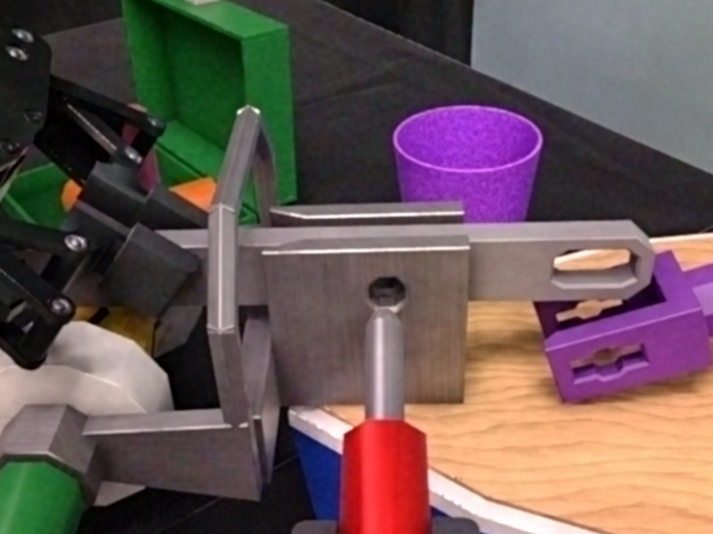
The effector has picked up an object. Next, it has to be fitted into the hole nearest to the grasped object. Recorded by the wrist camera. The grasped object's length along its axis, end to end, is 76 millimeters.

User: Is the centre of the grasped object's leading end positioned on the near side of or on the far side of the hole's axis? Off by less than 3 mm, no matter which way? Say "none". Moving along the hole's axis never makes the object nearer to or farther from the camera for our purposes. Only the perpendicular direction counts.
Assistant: near side
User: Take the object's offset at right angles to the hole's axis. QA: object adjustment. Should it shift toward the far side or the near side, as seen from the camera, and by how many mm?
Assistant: Far side, 9 mm
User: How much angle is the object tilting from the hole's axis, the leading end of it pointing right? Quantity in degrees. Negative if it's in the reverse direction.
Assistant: 0
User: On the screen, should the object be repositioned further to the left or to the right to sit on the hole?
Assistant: It should be repositioned further to the right.
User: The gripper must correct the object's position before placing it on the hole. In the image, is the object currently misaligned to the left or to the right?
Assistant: To the left
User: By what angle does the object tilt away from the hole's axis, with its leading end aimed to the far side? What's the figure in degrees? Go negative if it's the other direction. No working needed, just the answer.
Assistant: -10
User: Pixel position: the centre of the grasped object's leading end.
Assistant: [384, 313]
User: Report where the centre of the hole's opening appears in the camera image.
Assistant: [387, 294]
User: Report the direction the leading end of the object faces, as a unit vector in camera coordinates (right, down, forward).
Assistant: [0.04, -0.70, 0.71]
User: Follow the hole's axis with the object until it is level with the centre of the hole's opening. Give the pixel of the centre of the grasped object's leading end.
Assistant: [383, 263]
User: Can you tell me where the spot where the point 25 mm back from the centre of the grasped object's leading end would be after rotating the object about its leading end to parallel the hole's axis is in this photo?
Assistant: [385, 391]
